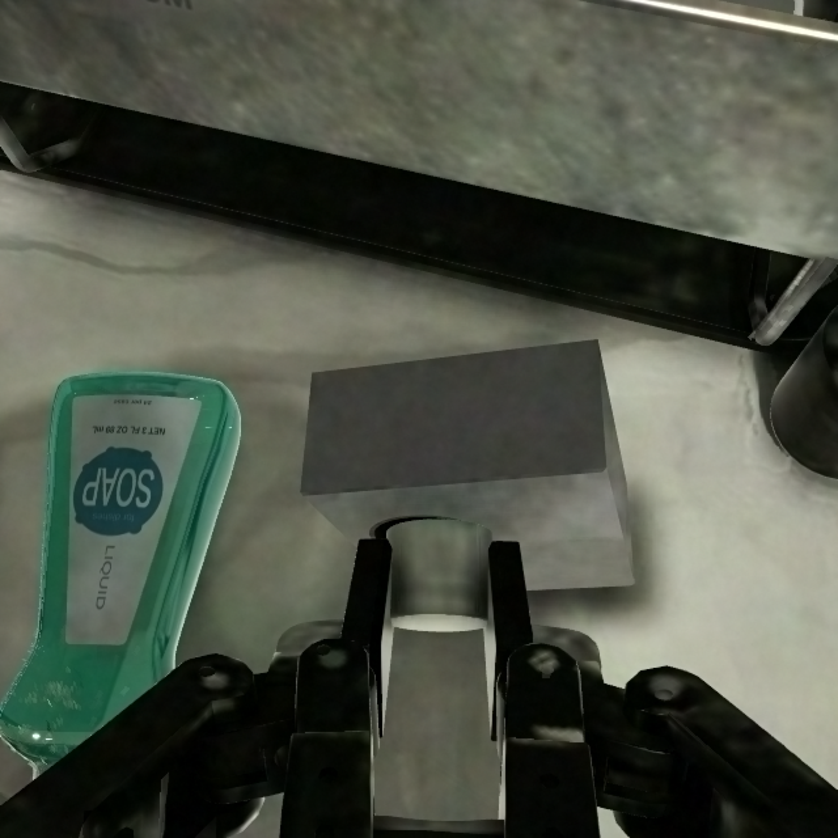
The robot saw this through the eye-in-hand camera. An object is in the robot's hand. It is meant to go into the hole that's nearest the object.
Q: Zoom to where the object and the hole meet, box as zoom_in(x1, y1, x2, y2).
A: zoom_in(320, 390, 590, 660)
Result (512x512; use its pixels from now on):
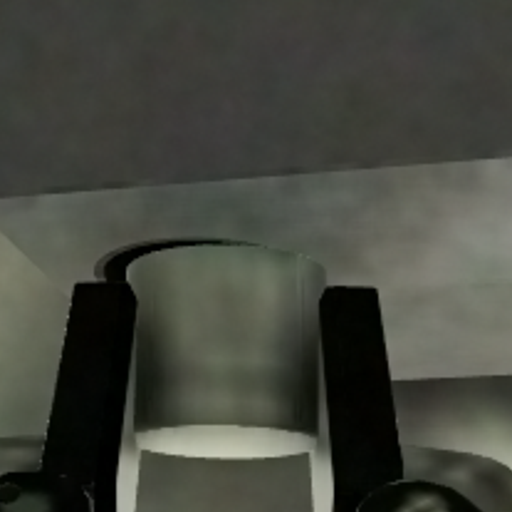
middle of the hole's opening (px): (201, 275)
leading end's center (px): (226, 272)
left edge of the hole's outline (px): (102, 273)
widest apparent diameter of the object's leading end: 201 px
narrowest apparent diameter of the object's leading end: 53 px
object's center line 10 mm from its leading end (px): (225, 360)
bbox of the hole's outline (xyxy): [102, 241, 299, 307]
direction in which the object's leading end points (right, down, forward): [0.02, -0.92, 0.38]
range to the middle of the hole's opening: 21.1 cm
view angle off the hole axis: 70.6 deg
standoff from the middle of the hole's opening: 5.2 mm
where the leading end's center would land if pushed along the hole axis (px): (227, 228)
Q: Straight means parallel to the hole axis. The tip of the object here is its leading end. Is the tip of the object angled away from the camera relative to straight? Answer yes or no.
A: no
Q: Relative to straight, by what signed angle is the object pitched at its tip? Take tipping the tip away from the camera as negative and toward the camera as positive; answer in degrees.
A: +4.5°
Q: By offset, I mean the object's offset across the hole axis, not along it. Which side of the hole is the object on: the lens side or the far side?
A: the lens side
